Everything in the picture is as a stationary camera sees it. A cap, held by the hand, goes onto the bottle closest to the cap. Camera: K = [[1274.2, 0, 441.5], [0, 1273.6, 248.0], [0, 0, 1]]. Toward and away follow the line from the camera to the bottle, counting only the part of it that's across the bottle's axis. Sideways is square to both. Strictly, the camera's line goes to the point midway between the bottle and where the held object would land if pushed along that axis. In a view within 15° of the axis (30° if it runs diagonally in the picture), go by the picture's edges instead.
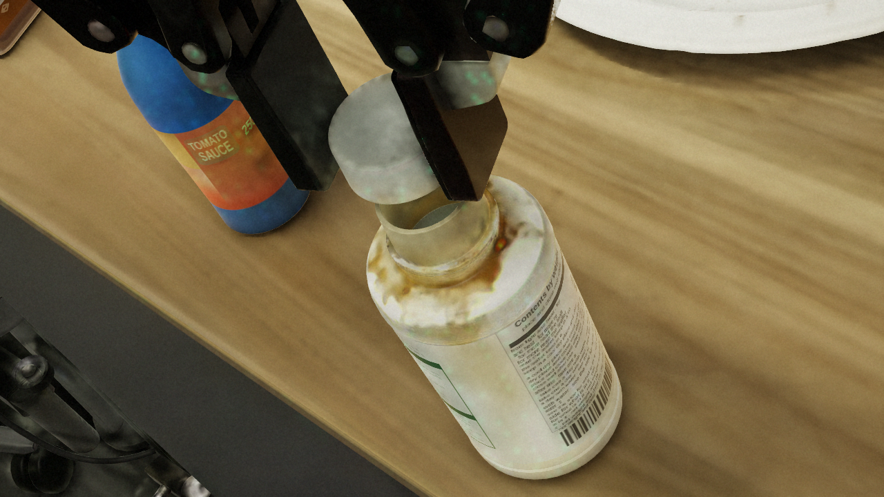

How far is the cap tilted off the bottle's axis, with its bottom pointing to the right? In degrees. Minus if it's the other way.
0

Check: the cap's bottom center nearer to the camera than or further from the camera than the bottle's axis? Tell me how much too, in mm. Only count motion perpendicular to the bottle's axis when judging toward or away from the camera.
Further, 7 mm

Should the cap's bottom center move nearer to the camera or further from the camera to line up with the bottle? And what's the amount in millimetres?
Nearer, 7 mm
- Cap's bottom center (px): [406, 153]
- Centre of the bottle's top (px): [422, 191]
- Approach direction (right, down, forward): [0.33, 0.58, 0.75]
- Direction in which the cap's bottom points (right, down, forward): [0.33, 0.58, 0.75]
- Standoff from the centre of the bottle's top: 5 mm
